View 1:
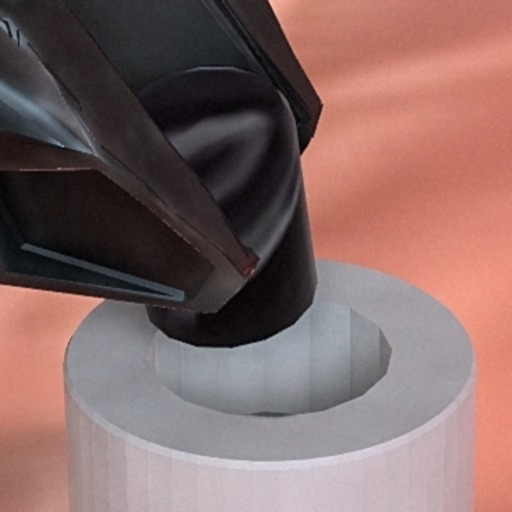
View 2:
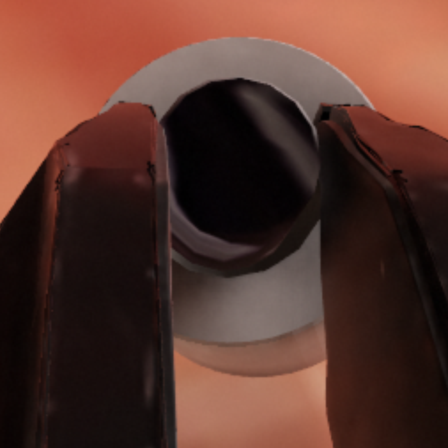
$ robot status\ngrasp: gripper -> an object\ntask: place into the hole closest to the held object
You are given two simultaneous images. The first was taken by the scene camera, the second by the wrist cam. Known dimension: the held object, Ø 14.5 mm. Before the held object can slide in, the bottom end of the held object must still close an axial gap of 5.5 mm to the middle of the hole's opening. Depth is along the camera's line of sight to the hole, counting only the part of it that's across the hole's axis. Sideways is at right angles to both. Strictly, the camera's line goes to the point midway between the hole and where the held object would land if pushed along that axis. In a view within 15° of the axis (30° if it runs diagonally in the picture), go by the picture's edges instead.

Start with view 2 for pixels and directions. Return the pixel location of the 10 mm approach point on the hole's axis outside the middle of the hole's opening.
(215, 154)

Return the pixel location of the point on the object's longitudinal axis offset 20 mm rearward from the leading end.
(239, 145)

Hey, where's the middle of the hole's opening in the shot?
(228, 183)

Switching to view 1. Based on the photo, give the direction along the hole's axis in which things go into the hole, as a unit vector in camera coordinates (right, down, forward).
[0.03, 0.88, 0.48]

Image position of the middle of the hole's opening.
(269, 353)

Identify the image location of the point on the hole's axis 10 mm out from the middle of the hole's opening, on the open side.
(268, 249)

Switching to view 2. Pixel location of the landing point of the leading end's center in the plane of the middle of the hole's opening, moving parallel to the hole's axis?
(229, 213)

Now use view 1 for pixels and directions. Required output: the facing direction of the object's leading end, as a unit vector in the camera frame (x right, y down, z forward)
[0.14, 0.78, 0.62]

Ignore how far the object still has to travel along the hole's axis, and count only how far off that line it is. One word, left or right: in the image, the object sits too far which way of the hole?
left

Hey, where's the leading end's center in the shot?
(230, 291)

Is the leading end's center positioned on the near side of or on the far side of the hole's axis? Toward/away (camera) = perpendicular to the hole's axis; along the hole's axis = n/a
far side

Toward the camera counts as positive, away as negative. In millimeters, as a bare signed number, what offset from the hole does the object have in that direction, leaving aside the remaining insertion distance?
-1

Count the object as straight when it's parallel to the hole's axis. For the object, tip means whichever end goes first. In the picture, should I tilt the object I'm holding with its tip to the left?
Yes

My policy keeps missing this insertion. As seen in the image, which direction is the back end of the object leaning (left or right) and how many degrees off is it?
Left, 6 degrees

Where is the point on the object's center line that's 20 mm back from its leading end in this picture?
(199, 100)

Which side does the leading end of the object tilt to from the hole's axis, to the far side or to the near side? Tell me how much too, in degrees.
far side, 10°

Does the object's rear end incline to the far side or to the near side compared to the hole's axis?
near side

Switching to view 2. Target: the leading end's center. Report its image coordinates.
(222, 199)

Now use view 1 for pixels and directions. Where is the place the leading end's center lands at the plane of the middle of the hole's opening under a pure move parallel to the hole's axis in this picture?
(231, 348)
